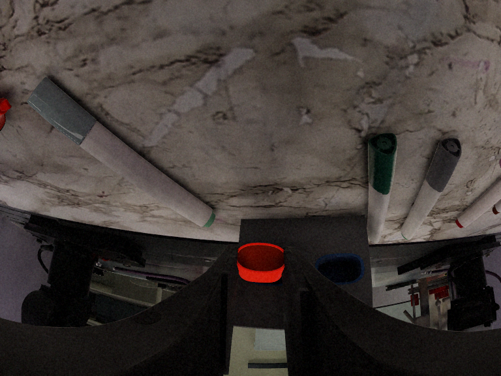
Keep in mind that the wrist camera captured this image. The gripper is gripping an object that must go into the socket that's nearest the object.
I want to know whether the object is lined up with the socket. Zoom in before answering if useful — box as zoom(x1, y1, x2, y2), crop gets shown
zoom(210, 230, 310, 330)
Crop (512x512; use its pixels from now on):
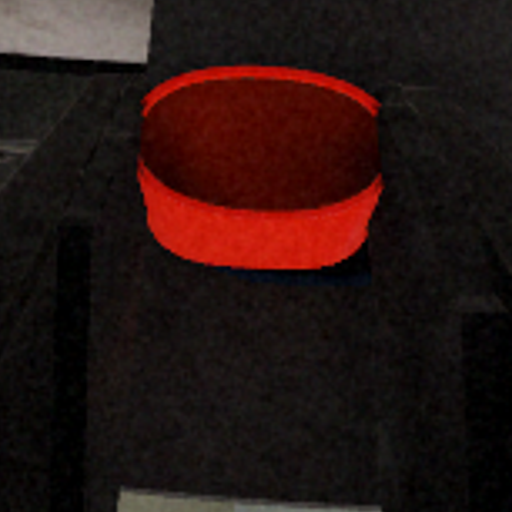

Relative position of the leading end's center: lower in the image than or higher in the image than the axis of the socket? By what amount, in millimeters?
Higher, 0.4 mm
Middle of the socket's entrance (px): (314, 206)
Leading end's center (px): (259, 200)
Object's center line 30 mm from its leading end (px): (262, 143)
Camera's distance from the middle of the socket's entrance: 14.1 cm
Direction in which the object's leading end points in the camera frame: [0.03, 0.52, 0.85]
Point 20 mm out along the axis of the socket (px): (291, 173)

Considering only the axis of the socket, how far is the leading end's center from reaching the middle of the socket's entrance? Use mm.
Unclear when looking along the axis: roughly 0 to 6 mm. A side view would settle it.
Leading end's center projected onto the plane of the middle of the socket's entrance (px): (264, 205)
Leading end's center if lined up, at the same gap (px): (310, 201)
